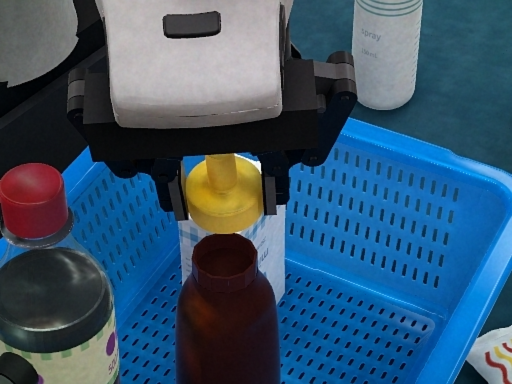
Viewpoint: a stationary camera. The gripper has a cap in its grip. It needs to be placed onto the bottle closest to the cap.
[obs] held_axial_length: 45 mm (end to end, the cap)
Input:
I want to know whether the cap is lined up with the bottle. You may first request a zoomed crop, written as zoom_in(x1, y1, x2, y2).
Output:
zoom_in(130, 130, 330, 330)
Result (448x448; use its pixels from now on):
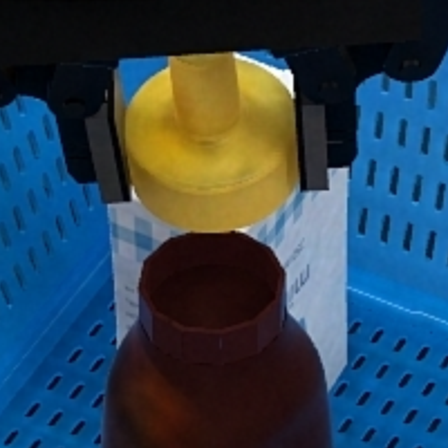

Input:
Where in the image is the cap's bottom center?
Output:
(216, 165)

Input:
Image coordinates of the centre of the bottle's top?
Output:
(211, 280)

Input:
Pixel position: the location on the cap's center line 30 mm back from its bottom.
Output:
(204, 82)

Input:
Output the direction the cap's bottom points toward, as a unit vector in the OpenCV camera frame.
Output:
[0.07, 0.63, 0.78]

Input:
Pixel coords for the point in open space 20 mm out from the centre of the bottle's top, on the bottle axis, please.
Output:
(210, 219)

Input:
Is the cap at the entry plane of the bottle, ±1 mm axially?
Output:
No

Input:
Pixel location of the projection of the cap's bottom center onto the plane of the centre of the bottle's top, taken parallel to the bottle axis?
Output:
(217, 226)

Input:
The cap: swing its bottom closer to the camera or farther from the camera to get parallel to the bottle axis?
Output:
Closer

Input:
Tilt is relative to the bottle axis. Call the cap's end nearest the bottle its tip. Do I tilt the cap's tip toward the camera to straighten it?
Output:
Yes.

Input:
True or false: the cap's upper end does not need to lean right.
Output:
false

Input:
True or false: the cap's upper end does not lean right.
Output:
true

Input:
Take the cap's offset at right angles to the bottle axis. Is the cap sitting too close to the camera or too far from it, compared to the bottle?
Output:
Too far

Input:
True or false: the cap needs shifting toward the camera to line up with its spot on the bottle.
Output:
True
